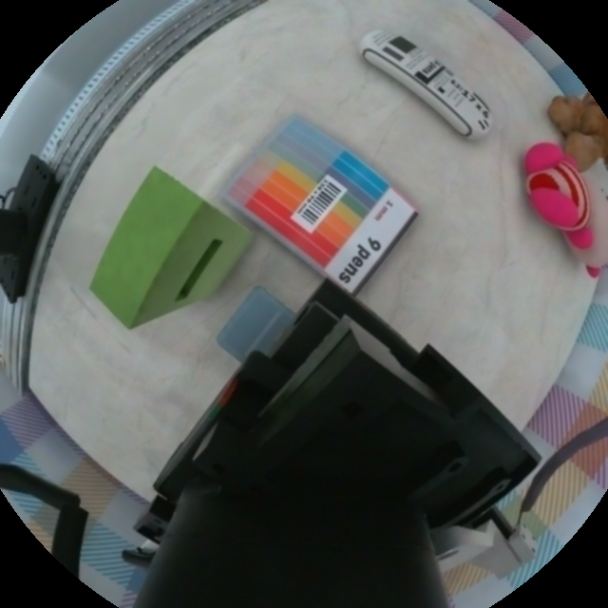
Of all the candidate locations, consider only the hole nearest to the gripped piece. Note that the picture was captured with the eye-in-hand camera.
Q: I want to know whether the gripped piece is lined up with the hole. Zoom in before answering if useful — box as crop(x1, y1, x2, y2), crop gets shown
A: crop(120, 160, 310, 350)
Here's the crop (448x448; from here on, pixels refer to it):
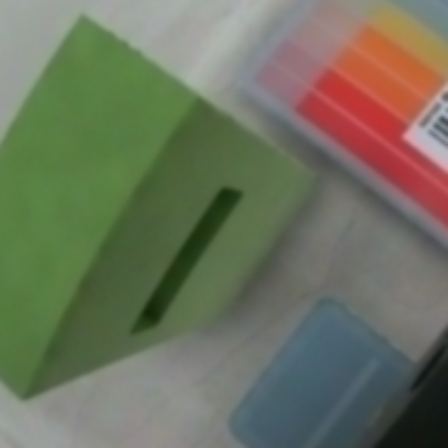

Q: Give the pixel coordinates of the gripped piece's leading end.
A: [277, 360]

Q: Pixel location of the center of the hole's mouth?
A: [185, 261]

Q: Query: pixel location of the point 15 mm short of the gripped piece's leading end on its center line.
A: [329, 401]

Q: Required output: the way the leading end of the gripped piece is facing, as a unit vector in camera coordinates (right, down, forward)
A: [-0.79, -0.62, -0.01]

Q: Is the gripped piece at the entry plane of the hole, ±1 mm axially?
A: no

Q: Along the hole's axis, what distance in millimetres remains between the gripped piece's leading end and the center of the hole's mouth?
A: 31 mm

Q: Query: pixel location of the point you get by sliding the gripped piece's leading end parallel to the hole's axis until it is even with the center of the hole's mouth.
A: [172, 277]

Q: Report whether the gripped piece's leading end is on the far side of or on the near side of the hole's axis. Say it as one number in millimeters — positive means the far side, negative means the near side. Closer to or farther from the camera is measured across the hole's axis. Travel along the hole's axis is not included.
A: 0

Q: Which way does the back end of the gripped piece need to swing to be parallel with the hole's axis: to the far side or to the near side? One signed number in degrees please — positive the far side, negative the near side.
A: 6

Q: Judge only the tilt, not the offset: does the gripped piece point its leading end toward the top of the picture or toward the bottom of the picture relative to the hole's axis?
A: up

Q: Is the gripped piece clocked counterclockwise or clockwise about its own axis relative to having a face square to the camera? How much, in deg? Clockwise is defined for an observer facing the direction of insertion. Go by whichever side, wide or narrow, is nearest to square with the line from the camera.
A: counterclockwise, 7°

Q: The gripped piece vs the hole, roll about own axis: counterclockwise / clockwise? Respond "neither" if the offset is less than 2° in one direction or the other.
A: clockwise

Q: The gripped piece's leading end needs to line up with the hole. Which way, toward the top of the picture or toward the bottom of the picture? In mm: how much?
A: up, 5 mm

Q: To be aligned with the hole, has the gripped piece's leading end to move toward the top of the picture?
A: yes
